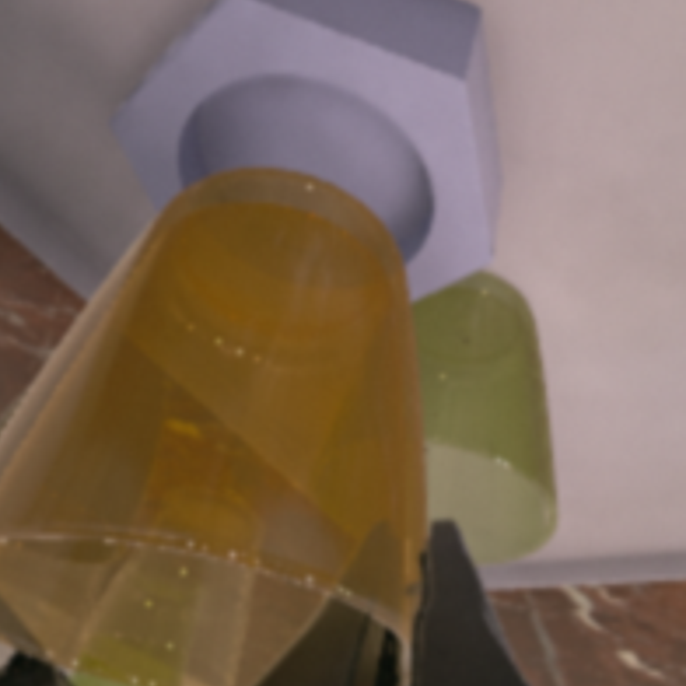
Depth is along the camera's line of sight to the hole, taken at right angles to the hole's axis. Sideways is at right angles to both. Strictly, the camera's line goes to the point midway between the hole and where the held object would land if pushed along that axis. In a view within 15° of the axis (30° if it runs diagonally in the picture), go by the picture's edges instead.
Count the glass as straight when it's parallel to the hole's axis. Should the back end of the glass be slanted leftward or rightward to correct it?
It should be slanted leftward.
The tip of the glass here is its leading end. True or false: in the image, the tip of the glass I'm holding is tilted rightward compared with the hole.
False
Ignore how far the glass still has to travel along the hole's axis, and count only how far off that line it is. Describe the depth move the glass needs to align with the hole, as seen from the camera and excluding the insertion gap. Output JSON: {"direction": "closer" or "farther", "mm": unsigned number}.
{"direction": "closer", "mm": 6}
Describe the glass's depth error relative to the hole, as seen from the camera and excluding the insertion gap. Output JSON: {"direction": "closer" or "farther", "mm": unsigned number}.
{"direction": "farther", "mm": 6}
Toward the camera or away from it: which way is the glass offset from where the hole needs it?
Away
